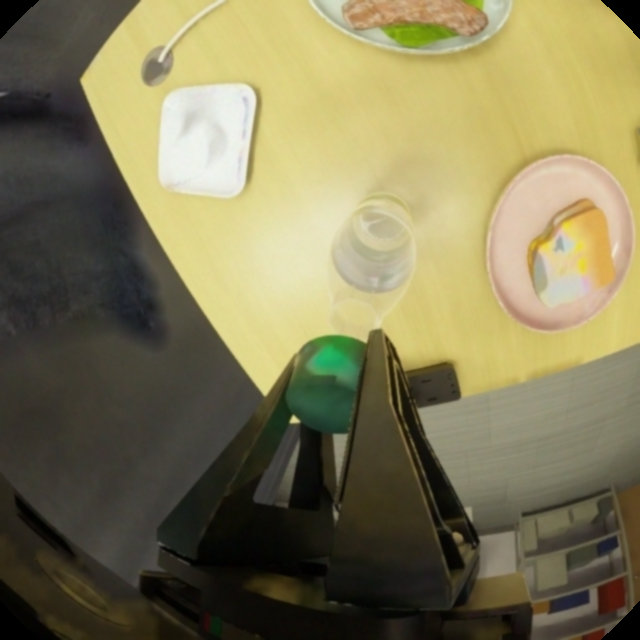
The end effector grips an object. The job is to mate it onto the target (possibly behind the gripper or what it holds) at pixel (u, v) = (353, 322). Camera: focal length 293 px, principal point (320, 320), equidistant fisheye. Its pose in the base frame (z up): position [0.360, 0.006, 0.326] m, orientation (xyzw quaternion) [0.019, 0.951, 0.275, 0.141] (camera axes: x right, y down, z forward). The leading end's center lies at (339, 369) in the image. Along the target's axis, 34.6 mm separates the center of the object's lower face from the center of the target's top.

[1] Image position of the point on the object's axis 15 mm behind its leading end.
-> (333, 402)
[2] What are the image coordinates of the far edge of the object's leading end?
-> (330, 395)
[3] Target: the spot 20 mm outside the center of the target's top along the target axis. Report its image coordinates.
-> (344, 349)
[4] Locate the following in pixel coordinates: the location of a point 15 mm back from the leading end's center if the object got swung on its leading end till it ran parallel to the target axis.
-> (329, 400)
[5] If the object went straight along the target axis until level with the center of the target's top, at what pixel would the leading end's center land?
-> (355, 318)
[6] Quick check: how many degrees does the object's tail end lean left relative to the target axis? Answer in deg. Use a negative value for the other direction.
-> -5
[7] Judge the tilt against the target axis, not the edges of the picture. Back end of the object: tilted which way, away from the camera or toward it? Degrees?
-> Away from the camera, 3°
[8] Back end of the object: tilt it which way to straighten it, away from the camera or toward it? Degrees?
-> Toward the camera, 3°
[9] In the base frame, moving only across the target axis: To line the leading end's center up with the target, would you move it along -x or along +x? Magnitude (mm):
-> +x, 1 mm
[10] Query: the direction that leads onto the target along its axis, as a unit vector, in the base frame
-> [0.00, 0.00, -1.00]
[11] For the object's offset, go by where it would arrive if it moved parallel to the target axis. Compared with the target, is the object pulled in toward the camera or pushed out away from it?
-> Pulled in
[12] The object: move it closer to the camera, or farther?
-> Farther
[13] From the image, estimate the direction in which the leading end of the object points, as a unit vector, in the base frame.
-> [0.07, -0.08, -0.99]
